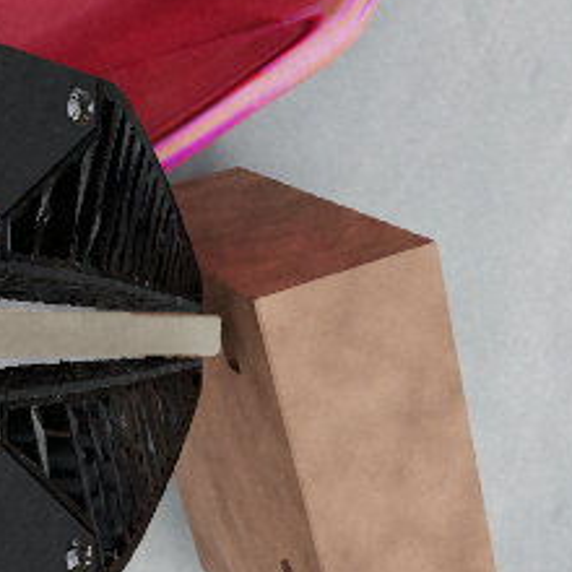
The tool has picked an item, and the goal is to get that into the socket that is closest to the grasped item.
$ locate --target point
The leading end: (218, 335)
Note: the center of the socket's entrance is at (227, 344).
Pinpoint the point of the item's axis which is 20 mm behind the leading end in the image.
(91, 334)

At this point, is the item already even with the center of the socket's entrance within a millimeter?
Yes

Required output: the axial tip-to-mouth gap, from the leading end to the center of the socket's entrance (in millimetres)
0.8 mm

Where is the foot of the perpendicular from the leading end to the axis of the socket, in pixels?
(222, 345)

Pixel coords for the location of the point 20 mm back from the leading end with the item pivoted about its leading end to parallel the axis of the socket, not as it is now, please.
(99, 375)

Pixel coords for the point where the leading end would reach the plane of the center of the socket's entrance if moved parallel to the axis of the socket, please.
(223, 333)

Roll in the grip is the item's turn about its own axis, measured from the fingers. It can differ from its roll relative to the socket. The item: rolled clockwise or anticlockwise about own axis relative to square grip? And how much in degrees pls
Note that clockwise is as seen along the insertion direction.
Can't tell exactly from this view: somewhere between 12 degrees clockwise and 17 degrees anticlockwise. I'd look again from closer, or from another side.

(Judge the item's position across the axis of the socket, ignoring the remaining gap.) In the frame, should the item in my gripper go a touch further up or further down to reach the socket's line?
down

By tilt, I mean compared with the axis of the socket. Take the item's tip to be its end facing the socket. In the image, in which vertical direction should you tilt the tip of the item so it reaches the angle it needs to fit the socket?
Up

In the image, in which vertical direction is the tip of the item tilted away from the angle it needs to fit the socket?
Down

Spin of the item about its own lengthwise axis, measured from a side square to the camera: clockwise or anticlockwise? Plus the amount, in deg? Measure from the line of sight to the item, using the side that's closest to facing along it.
Hard to tell from this view: somewhere between 13 degrees clockwise and 16 degrees anticlockwise. I'd look again from closer, or from another side.

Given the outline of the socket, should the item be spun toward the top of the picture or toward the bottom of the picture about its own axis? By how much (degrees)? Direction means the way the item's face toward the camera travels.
Can't tell exactly from this view: somewhere between 12 degrees up and 17 degrees down. A closer look or another angle would help.
